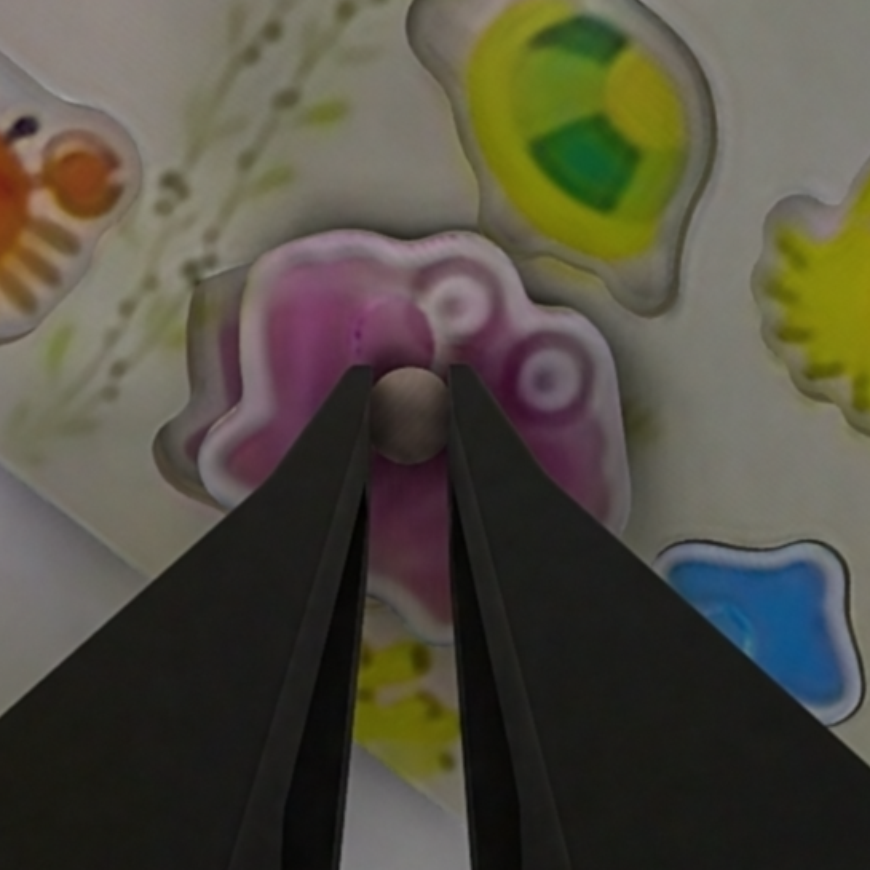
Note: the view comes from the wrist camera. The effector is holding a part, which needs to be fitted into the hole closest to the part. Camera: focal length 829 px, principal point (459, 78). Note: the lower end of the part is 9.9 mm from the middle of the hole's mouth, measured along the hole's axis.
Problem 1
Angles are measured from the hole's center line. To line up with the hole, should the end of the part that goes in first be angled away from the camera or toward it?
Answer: toward

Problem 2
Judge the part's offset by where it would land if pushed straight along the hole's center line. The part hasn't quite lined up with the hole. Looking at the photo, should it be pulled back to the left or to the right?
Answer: It should be pulled back to the left.

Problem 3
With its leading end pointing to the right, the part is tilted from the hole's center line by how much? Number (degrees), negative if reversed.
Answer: -2

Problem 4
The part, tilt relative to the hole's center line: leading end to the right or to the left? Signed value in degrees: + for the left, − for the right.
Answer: 2

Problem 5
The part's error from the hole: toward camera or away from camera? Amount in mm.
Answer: Toward camera, 9 mm.

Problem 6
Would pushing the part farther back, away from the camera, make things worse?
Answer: No
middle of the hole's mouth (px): (355, 425)
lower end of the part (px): (422, 411)
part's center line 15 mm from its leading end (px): (426, 451)
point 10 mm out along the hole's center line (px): (348, 460)
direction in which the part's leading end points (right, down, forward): [-0.08, 0.05, 1.00]
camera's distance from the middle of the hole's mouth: 14.5 cm
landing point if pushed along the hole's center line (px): (424, 379)
